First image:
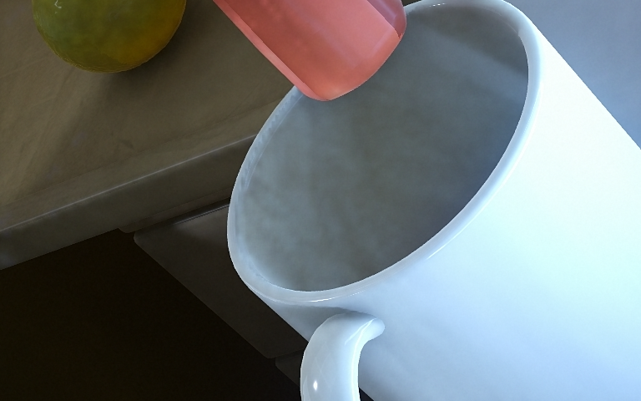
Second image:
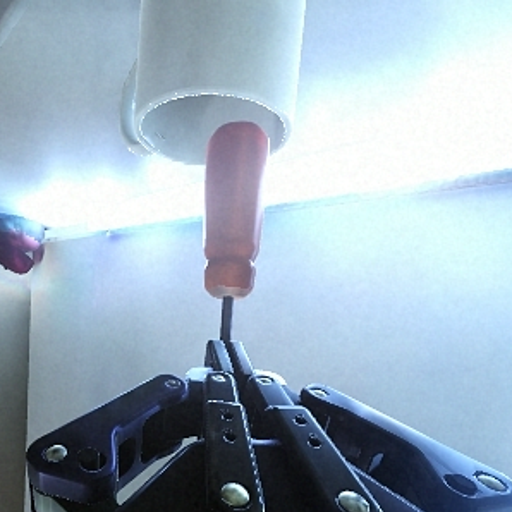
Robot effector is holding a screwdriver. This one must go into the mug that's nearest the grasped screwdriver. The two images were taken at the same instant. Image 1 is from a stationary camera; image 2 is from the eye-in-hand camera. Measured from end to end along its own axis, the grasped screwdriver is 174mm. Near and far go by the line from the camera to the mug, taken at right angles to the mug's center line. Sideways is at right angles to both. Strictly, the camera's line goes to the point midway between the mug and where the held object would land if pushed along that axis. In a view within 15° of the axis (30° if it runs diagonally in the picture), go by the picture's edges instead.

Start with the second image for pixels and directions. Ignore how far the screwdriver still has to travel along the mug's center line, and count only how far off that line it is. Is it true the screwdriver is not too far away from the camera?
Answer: Yes
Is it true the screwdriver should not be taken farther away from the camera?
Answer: No
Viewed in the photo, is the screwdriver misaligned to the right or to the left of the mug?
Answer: Right
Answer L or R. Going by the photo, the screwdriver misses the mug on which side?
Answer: R
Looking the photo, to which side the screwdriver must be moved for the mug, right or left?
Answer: Left
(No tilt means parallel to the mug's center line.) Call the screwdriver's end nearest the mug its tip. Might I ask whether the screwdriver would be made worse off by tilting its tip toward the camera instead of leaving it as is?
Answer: No
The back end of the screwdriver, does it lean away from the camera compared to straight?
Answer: No
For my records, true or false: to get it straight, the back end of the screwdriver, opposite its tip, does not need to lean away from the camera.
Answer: False
